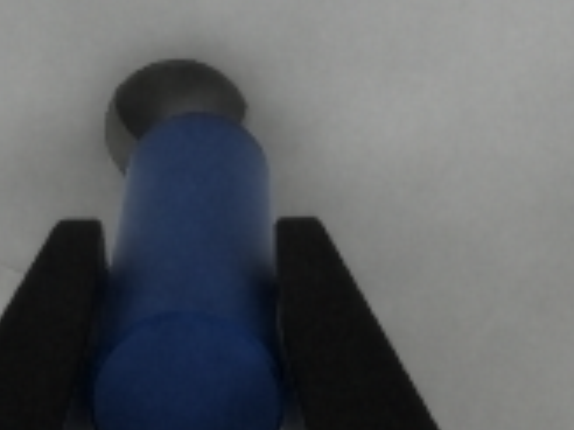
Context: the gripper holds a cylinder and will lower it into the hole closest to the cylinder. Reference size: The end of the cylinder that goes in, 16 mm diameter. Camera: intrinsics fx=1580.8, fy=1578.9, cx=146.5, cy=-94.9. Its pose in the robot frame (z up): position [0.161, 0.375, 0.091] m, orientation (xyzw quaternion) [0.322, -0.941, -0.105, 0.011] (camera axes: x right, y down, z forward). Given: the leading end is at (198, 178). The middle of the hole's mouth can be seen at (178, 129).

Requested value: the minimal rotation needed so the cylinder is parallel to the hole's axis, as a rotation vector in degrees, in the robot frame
[0, -1, 0]

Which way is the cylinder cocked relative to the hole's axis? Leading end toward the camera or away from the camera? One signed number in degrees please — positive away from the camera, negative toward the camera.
+1

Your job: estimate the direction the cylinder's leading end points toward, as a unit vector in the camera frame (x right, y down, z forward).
[0.05, -0.19, 0.98]

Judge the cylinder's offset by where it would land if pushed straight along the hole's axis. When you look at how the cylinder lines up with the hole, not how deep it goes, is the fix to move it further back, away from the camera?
No

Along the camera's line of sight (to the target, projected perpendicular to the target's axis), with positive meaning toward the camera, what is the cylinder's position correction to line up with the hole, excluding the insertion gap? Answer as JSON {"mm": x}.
{"mm": 4}

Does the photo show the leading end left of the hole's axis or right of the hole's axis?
Right

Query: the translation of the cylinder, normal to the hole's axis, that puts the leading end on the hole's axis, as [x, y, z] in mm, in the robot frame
[4.2, -1.4, 0.0]

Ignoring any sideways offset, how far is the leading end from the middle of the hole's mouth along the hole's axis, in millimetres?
6 mm

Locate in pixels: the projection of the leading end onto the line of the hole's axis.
(176, 146)

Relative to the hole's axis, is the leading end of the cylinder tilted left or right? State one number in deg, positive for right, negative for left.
0

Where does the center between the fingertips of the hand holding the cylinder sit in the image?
(181, 253)

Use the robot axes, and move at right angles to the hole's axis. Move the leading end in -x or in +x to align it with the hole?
+x

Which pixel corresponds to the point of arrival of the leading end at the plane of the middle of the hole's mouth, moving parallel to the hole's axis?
(199, 160)

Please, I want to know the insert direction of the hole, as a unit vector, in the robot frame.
[0.00, 0.00, -1.00]

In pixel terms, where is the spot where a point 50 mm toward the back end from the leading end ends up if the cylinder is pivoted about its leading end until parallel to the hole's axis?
(189, 407)
